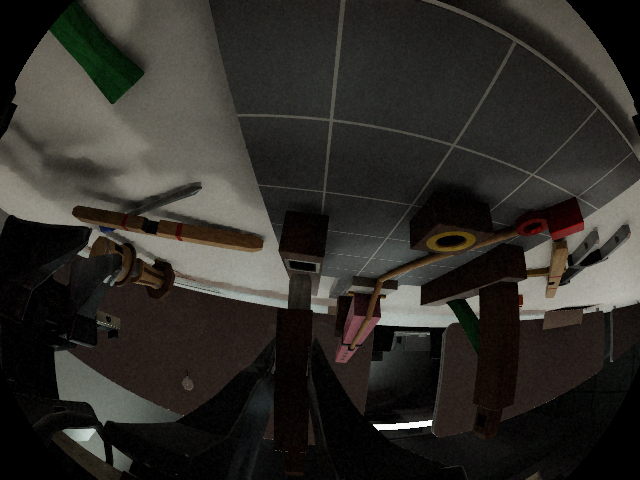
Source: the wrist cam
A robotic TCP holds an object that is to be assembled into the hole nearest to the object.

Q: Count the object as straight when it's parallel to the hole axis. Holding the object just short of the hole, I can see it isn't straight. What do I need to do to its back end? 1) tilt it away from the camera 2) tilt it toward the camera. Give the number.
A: 2
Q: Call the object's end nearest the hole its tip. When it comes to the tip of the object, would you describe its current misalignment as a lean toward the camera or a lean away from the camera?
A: Toward
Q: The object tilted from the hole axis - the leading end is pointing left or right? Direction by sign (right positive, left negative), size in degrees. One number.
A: -5
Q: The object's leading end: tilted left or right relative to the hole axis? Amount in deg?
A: 5° left
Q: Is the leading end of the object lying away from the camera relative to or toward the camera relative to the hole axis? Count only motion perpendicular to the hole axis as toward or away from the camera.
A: Away
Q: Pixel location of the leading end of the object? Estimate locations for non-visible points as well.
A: (301, 275)
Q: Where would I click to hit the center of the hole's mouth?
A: (302, 266)
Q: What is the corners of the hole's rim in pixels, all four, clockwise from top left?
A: (288, 260), (315, 264), (314, 271), (291, 268)
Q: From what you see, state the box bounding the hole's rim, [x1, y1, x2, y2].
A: [288, 260, 315, 271]
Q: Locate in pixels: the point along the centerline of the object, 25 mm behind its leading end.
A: (298, 329)
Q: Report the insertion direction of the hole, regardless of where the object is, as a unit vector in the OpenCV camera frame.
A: [0.12, -0.92, 0.37]
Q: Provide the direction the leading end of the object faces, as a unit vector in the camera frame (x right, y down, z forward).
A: [0.04, -0.95, 0.32]
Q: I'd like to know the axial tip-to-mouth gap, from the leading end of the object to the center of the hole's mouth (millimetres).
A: 3.3
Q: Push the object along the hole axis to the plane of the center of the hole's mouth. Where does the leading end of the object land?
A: (302, 269)
